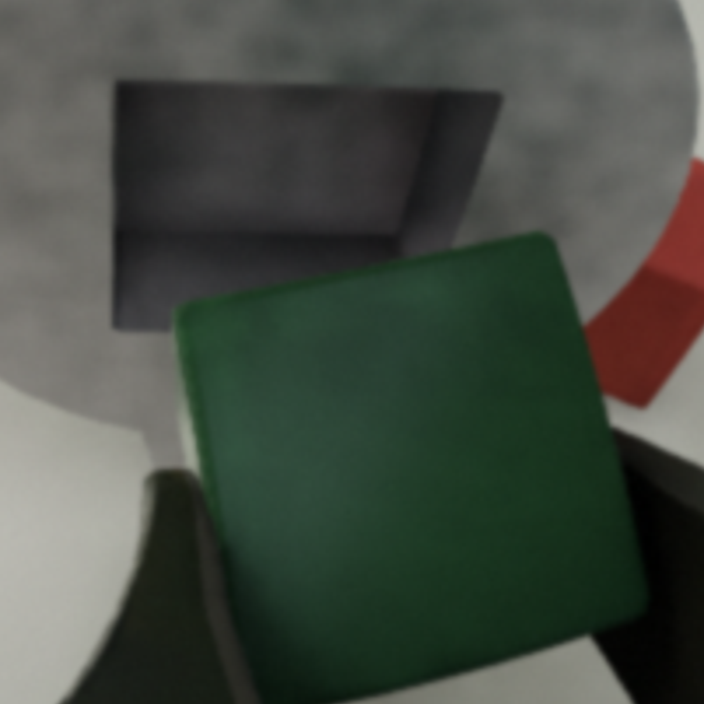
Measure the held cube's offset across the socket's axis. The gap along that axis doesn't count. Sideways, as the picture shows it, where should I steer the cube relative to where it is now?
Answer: Further left
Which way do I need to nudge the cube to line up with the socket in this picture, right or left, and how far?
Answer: Left, 5.3 mm
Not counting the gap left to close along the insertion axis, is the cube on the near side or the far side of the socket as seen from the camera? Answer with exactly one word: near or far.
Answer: far
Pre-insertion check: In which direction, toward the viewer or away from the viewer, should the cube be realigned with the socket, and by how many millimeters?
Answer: Toward the viewer, 8.3 mm
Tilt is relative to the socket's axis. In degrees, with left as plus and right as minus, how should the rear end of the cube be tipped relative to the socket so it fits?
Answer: +5.7°
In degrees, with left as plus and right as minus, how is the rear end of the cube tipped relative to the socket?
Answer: -5.7°
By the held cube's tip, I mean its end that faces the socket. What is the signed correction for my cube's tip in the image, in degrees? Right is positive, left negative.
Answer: 5.7°
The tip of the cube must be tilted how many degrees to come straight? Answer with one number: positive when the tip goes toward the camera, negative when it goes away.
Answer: -21.4°
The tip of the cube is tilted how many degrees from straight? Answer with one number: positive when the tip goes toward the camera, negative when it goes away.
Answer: +21.4°
